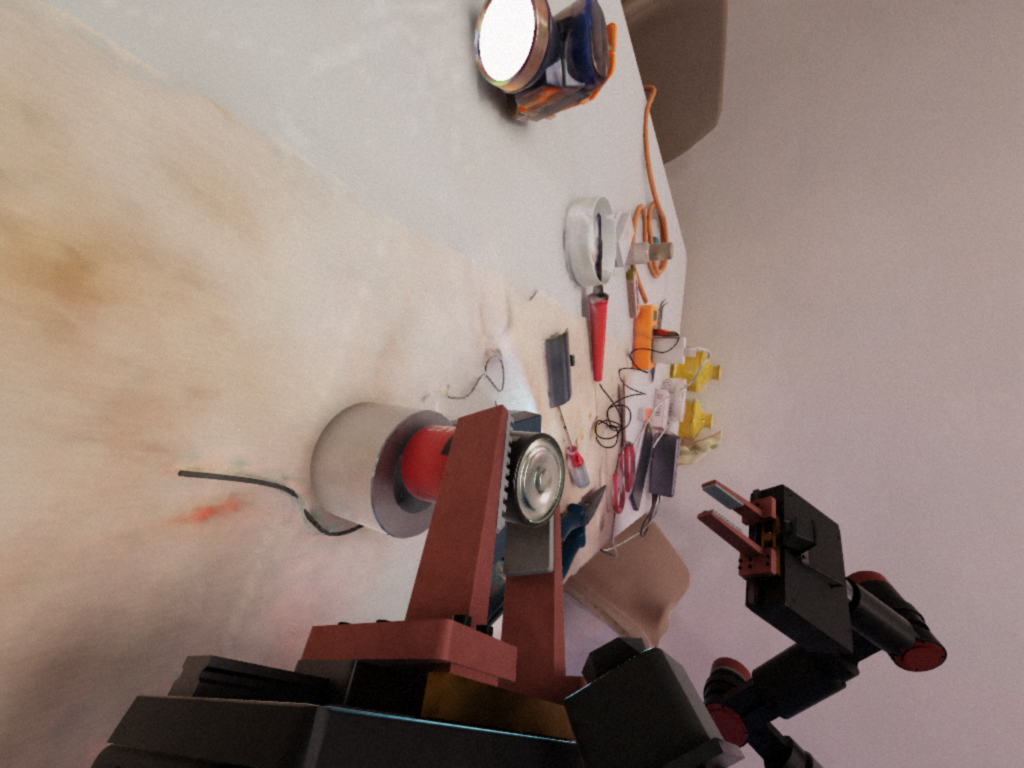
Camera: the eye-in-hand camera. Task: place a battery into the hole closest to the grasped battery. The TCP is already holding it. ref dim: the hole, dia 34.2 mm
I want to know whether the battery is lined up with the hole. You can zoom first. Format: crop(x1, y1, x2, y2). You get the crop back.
crop(320, 350, 580, 610)
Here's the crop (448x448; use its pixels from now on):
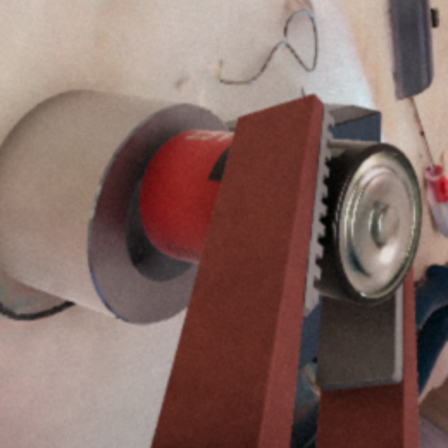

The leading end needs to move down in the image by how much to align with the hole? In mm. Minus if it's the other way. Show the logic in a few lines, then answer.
Leading end at (190, 193), hole at (176, 212)
Gap along the axis ≈ 4.7 mm
Pushed straight in, it lands at (176, 190)
Its miss has a component of 21.8 px up in the image
Scale that way ≈ 4.08 px/mm
Offset = 21.8 / 4.08 = 5.3 mm
So: 5.3

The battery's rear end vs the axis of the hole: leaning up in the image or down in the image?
up

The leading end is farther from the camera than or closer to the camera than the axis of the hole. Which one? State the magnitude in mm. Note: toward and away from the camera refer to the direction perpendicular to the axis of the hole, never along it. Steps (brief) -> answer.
Leading end at (190, 193), hole at (176, 212)
Gap along the axis ≈ 4.7 mm
Pushed straight in, it lands at (176, 190)
Its miss has a component of 6.2 px closer to the camera
Scale that way ≈ 2.59 px/mm
Offset = 6.2 / 2.59 = 2.4 mm
So: closer, 2.4 mm

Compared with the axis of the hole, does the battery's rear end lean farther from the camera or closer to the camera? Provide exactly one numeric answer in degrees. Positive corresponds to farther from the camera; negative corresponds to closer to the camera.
-10

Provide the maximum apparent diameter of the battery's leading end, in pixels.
130 px

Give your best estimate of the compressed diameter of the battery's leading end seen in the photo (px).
96 px

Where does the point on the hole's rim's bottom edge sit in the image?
(157, 281)

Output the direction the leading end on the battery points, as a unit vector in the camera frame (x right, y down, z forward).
[-0.79, 0.02, 0.62]

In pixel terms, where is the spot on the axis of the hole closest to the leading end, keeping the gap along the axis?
(190, 216)
